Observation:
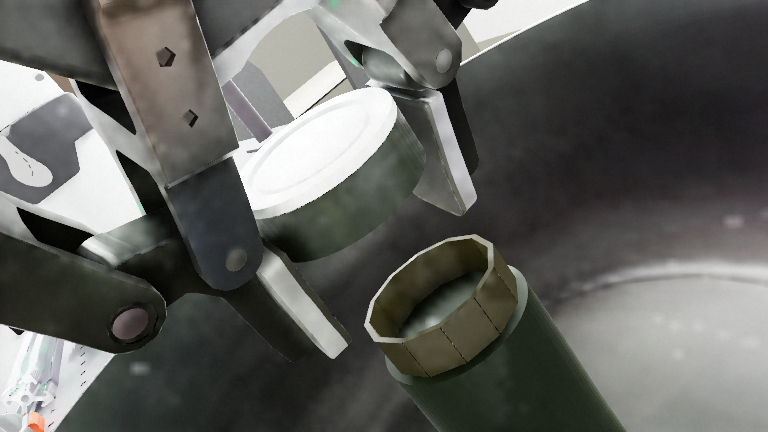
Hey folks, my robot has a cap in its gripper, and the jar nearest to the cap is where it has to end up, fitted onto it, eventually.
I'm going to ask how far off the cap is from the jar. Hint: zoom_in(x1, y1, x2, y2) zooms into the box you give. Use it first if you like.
zoom_in(250, 42, 640, 432)
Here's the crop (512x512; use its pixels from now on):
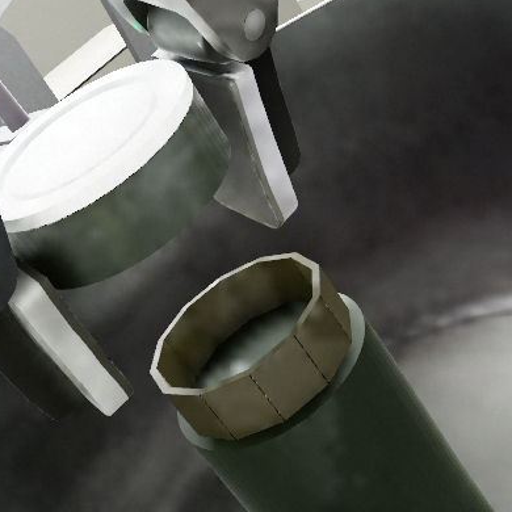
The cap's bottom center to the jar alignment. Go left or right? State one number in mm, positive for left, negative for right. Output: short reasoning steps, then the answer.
Bottom at [127, 202], jar at [232, 319]
Gap along the axis ≈ 28.8 mm
Pushed straight on, it lands at [220, 324]
Its miss has a component of 12.1 px left
Scale that way ≈ 5.54 px/mm
Offset = 12.1 / 5.54 = 2.2 mm
So: -2.2
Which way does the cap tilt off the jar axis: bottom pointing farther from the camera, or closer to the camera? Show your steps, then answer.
If it were straight, the cap would be seen about 74° from end-on
It's seen about 66° from end-on
Its upper end leans 74 - 66 = 8° closer to the camera, so its bottom points farther from the camera
So: Farther
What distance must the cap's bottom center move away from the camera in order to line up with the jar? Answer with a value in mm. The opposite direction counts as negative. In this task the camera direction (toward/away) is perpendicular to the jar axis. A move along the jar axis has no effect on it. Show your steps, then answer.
Bottom at [127, 202], jar at [232, 319]
Gap along the axis ≈ 28.8 mm
Pushed straight on, it lands at [220, 324]
Its miss has a component of 3.0 px farther from the camera
Scale that way ≈ 2.61 px/mm
Offset = 3.0 / 2.61 = 1.1 mm
So: -1.1
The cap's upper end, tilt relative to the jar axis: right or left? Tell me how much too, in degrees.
1° right
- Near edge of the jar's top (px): [266, 361]
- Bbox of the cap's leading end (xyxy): [30, 128, 230, 289]
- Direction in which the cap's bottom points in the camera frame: [0.52, 0.72, 0.47]
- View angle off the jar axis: 62°
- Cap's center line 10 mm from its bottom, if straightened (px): [90, 156]
